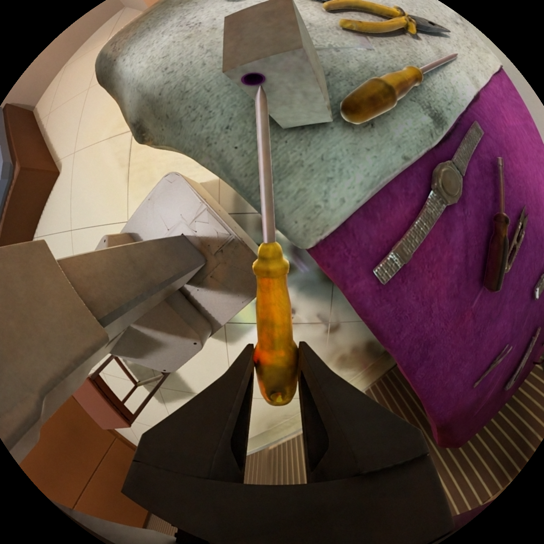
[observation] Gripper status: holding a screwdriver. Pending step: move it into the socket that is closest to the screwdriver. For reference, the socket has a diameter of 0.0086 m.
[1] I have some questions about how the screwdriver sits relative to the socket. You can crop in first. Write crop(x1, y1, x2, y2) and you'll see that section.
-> crop(200, 60, 300, 160)
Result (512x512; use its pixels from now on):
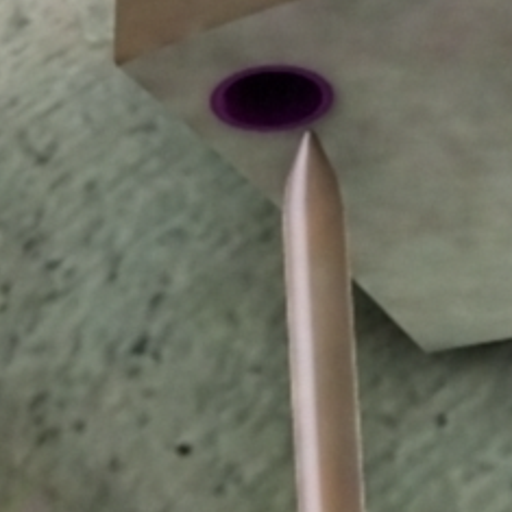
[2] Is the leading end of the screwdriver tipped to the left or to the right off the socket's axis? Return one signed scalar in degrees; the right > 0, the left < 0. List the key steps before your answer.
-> Leading end at (310, 134)
30 mm back along its center line: (326, 444)
If it were straight, that would be at (332, 435)
The difference has a component of 5.6 px to the left
At about 12.89 px/mm, that's 5.6 / 12.89 = 0.4 mm
Its tail end leans asin(0.4 / 30) = 1° that way, so its leading end points to the right
Final answer: 1
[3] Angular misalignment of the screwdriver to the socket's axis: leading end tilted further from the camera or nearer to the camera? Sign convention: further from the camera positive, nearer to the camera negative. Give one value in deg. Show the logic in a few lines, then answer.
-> Leading end at (310, 134)
30 mm back along its center line: (326, 444)
If it were straight, that would be at (332, 435)
The difference has a component of 9.7 px further from the camera
At about 4.3 px/mm, that's 9.7 / 4.3 = 2.3 mm
Its tail end leans asin(2.3 / 30) = 4° that way, so its leading end points nearer to the camera
Final answer: -4
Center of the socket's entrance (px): (271, 99)
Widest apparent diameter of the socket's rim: 103 px
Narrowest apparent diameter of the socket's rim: 55 px
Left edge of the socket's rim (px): (220, 104)
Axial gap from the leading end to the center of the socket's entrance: 4.1 mm
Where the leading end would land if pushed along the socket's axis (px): (307, 99)
